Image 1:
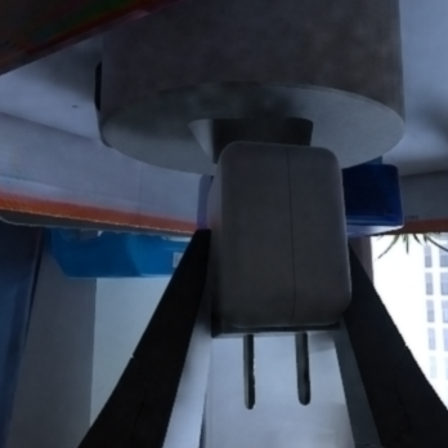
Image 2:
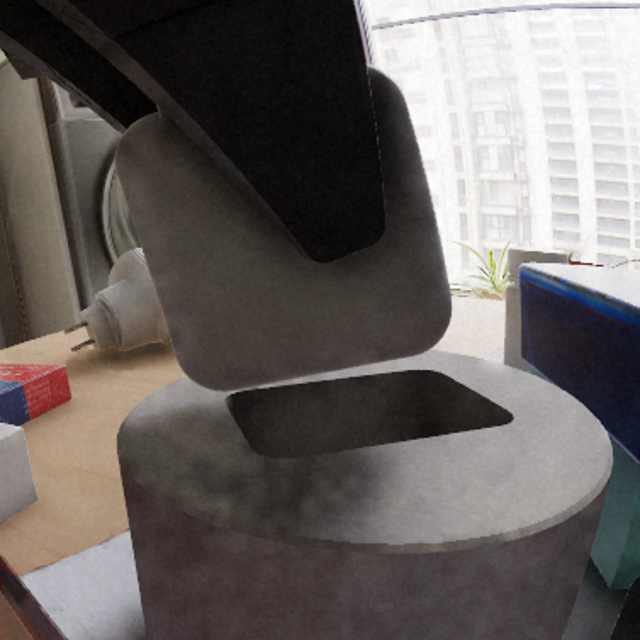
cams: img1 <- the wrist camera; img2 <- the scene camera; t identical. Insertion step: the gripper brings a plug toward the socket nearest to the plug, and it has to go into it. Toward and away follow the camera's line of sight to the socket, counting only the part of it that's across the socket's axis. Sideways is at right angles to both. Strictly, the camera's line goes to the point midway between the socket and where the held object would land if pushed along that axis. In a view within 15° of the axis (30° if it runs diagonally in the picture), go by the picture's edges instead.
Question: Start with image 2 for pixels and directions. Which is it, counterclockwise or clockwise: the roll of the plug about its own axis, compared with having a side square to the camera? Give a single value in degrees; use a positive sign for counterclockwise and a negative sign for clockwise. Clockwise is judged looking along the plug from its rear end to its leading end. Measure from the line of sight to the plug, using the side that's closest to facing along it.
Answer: 1
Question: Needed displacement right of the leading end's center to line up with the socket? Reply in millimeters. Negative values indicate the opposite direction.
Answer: 8
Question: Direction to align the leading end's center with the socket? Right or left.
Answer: Right
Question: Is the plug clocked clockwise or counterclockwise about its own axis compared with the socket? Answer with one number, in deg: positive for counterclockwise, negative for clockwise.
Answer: -15
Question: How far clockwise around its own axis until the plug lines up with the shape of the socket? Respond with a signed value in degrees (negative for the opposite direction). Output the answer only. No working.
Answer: -15
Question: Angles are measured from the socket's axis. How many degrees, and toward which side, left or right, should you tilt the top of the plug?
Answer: 9 degrees, right
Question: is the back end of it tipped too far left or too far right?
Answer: left
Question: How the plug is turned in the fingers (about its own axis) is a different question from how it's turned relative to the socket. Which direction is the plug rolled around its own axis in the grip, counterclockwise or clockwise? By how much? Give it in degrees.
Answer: Clockwise, 15°
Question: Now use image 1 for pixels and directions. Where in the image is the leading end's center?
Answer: [266, 168]
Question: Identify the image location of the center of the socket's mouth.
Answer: [255, 145]
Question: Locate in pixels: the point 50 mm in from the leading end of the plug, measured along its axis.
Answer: [273, 366]
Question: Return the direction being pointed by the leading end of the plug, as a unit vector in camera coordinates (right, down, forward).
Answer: [-0.04, -0.96, 0.28]
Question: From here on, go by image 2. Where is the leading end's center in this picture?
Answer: [318, 354]
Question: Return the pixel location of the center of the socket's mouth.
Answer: [365, 405]
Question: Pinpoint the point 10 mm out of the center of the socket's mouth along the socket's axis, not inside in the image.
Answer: [365, 345]
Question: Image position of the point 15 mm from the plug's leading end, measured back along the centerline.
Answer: [297, 263]
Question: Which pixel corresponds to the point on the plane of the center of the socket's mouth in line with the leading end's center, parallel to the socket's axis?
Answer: [320, 404]
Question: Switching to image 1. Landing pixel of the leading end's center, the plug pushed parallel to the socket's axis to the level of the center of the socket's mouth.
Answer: [265, 137]
